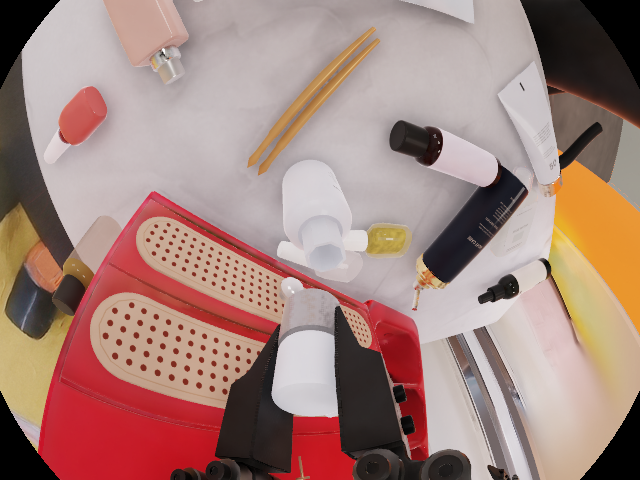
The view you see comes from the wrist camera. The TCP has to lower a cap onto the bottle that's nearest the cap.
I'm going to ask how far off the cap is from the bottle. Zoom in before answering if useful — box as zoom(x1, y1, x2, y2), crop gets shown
zoom(160, 220, 400, 460)
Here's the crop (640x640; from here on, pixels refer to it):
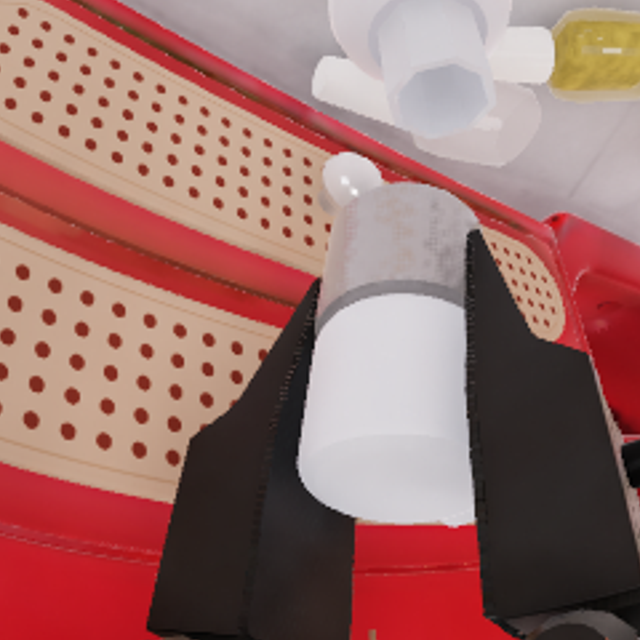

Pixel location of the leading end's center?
(406, 241)

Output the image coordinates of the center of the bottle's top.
(442, 100)

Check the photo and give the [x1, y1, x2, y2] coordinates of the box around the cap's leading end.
[330, 179, 483, 294]

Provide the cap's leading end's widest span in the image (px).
153 px

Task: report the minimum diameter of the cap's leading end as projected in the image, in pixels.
114 px

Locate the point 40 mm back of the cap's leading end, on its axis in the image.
(402, 453)

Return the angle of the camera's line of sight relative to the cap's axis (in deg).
41°

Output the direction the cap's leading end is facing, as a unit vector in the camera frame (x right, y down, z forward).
[-0.01, -0.41, 0.91]

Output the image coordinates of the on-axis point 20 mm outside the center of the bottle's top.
(462, 189)

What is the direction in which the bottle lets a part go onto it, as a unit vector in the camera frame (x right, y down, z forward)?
[-0.14, -0.64, 0.76]

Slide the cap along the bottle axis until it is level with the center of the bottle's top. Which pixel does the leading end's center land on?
(392, 141)

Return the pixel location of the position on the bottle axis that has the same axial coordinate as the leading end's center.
(465, 200)

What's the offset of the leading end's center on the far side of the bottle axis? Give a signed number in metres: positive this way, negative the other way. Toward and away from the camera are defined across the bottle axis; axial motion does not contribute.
0.0082

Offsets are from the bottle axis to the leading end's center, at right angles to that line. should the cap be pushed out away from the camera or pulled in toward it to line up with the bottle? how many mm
pulled in toward the camera, 8.2 mm

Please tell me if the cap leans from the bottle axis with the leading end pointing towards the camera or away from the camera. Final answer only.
Away

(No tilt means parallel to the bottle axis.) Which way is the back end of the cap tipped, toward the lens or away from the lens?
Toward the lens

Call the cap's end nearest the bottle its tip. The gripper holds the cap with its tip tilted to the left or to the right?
The tip is tilted to the right.

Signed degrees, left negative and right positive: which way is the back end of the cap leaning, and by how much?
-5°

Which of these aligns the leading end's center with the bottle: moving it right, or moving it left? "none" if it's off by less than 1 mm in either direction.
Right

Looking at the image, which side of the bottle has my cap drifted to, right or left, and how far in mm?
Left, 10.3 mm
